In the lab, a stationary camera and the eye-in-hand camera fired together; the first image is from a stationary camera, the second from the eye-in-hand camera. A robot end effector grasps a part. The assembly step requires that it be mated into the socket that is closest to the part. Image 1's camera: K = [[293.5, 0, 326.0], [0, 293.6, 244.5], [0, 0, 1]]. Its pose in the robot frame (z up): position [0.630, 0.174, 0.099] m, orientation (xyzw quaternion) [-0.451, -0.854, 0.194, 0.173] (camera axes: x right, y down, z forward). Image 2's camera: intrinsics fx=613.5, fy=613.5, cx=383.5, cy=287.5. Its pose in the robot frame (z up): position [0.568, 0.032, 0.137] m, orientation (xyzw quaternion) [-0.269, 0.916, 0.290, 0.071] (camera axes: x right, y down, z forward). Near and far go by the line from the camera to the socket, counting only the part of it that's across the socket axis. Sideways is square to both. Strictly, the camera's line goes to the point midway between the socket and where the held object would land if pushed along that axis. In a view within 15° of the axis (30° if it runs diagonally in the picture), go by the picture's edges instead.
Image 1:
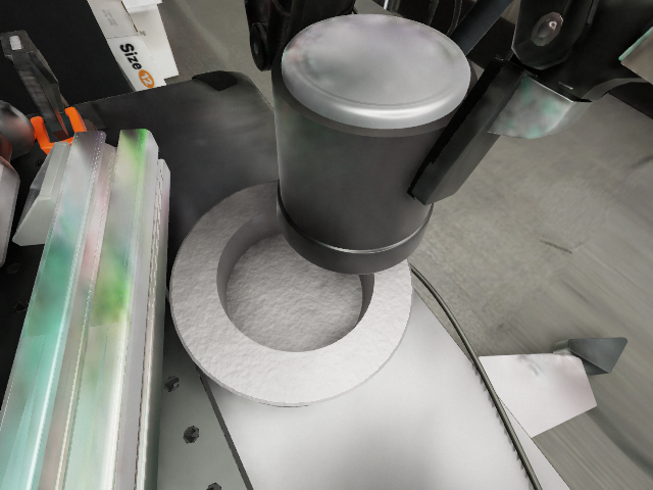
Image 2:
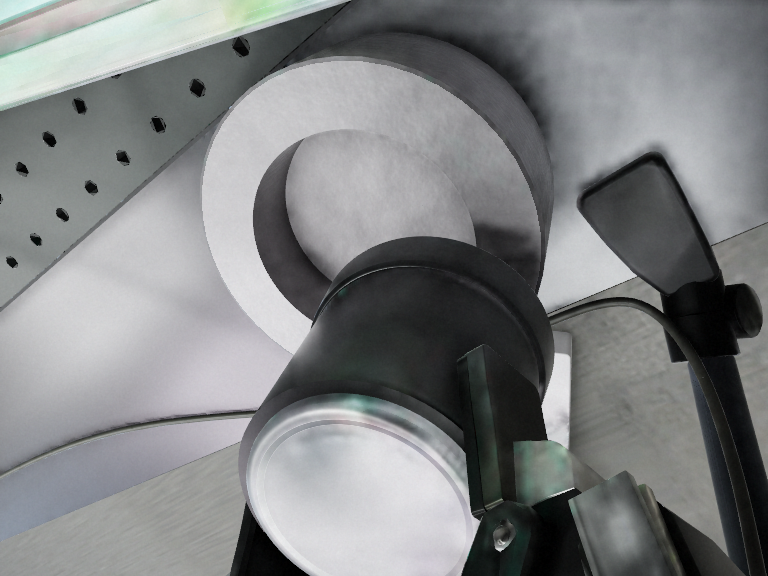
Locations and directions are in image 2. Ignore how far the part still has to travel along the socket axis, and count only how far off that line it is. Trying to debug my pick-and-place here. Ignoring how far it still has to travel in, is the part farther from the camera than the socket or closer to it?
Farther
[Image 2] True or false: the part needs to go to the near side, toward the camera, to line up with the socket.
True
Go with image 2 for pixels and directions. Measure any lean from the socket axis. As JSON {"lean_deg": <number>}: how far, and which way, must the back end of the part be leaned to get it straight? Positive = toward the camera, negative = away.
{"lean_deg": -6}
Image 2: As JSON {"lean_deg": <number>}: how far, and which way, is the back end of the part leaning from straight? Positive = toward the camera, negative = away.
{"lean_deg": 6}
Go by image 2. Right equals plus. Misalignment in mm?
36 mm
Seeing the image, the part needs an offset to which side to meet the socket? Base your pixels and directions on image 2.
The left
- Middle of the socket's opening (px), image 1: x=298, y=270
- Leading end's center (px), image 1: x=351, y=207
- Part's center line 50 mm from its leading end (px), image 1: x=365, y=120
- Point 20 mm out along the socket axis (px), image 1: x=299, y=251
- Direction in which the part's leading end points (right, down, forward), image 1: [-0.02, 0.51, 0.86]
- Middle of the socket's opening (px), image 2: x=359, y=245
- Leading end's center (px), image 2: x=432, y=347
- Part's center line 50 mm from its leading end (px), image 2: x=390, y=447
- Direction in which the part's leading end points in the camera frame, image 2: [0.27, -0.41, 0.87]
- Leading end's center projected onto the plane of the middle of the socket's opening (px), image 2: x=443, y=316
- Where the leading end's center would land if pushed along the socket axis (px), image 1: x=345, y=226
